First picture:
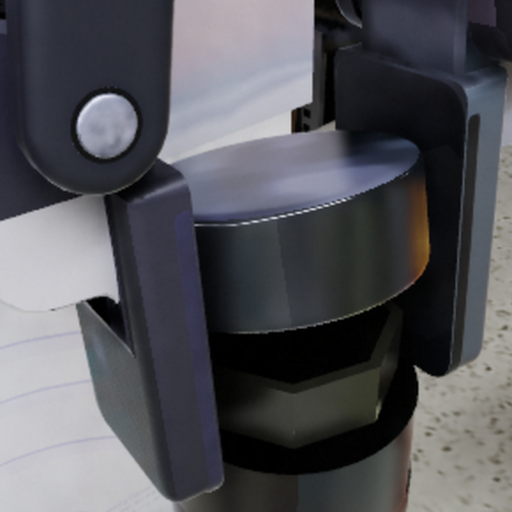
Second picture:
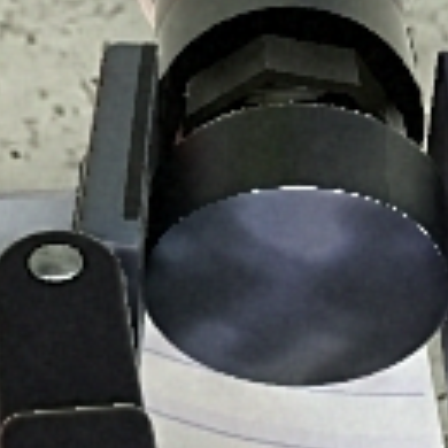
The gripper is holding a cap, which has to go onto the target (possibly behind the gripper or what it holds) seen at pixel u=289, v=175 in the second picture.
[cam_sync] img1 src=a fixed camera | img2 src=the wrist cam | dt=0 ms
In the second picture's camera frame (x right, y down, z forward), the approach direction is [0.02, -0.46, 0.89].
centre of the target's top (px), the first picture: (286, 315)
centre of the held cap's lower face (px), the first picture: (283, 272)
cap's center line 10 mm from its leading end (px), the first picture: (271, 189)
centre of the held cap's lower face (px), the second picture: (296, 206)
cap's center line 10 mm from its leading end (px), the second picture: (296, 278)
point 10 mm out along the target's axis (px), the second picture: (292, 224)
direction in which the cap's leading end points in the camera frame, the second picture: [0.04, -0.67, 0.74]
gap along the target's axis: 6.5 mm
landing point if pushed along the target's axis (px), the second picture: (294, 175)
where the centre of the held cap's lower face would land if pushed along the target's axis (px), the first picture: (283, 317)

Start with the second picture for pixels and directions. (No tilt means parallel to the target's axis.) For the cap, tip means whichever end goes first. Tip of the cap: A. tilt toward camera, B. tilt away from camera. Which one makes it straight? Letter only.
B

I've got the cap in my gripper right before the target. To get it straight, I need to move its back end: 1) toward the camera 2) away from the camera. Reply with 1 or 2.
1

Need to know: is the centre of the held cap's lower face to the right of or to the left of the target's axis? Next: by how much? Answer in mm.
right, 0.5 mm
